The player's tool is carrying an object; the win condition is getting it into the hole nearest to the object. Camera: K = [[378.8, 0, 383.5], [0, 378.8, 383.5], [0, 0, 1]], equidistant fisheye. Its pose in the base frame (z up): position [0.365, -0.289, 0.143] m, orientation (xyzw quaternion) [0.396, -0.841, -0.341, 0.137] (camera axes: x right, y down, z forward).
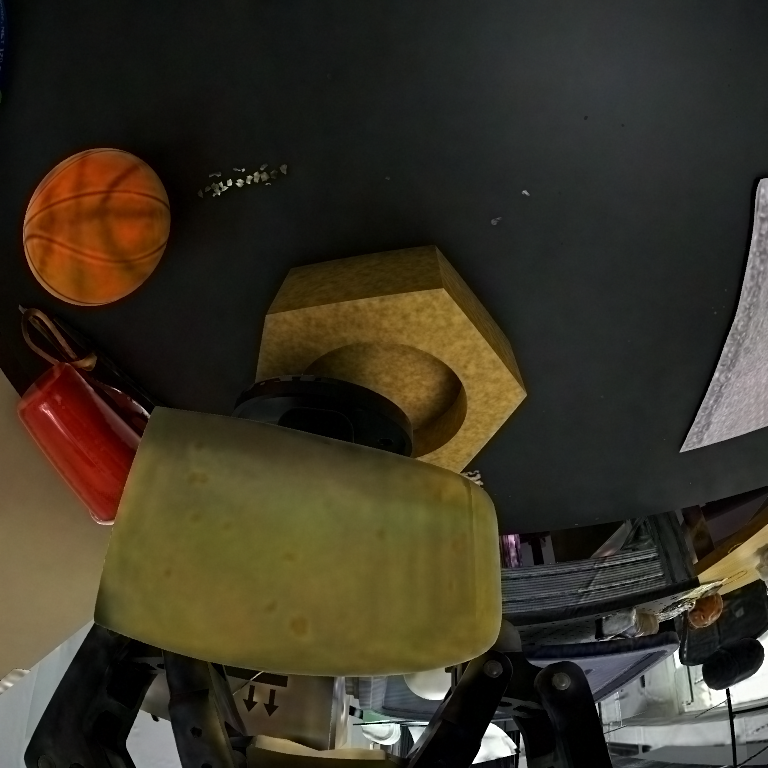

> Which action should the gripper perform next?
Tilt the object's tail end 12° to the near side, pivoting on its leading end. Shift the object 0.0219 m right. Then push it straight in.

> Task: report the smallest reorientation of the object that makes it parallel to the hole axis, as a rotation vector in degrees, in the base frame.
[9, 8, 0]

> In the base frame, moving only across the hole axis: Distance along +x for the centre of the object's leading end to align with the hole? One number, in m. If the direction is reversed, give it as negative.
-0.0170

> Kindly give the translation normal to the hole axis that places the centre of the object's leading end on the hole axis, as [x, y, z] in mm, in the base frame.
[-17.0, -13.8, 0.0]

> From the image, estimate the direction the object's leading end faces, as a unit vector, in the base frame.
[0.14, -0.16, -0.98]

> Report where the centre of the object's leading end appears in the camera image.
x=322, y=427

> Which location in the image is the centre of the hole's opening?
x=380, y=411

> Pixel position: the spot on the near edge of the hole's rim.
x=394, y=342

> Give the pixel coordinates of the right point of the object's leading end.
x=411, y=439

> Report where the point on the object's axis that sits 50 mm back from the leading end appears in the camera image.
x=302, y=557

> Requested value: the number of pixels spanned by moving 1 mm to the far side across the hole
1.7

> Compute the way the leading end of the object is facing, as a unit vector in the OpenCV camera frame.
[0.07, -0.82, 0.57]

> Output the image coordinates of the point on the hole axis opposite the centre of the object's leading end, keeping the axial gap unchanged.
x=378, y=436

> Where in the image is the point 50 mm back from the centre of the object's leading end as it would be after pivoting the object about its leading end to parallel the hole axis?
x=300, y=549

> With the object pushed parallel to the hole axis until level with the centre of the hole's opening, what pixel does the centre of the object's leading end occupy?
x=327, y=403
